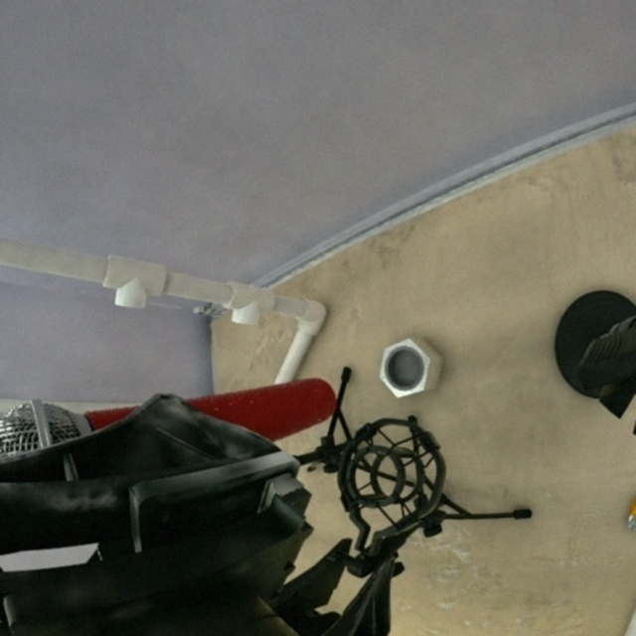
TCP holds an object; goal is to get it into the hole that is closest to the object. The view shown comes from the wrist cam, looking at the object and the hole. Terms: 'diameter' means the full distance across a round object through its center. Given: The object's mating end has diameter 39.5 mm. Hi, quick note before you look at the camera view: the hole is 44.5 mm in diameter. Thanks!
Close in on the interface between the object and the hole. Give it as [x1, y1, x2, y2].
[210, 260, 500, 550]
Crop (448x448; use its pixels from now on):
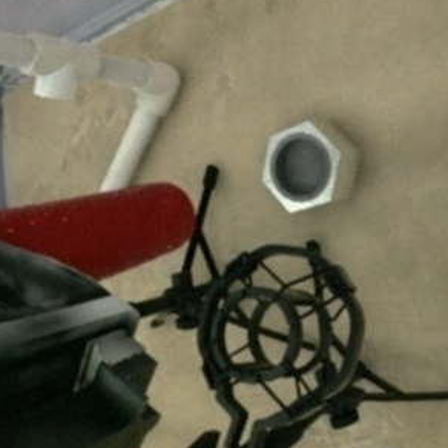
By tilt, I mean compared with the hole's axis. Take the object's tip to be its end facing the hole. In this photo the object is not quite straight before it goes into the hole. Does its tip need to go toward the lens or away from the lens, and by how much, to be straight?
Toward the lens, 10.4°
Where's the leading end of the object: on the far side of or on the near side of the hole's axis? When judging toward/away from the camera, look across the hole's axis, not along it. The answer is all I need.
far side
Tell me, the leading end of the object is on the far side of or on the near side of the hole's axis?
far side
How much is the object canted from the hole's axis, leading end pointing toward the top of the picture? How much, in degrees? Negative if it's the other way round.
+5.1
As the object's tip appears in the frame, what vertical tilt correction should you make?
Tip tilted down
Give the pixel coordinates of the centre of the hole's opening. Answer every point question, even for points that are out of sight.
(299, 167)
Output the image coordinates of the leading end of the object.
(166, 215)
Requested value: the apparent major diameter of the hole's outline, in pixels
59 px
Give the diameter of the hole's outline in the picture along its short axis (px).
51 px
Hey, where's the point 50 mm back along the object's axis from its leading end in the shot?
(107, 233)
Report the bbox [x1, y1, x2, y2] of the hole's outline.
[274, 138, 326, 196]
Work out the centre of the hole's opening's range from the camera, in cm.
36.7 cm
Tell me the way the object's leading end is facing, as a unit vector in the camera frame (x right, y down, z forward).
[0.54, 0.05, 0.84]
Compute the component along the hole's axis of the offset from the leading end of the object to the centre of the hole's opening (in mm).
135 mm
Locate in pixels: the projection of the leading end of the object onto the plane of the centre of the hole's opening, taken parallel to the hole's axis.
(289, 197)
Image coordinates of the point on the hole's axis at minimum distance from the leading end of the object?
(179, 174)
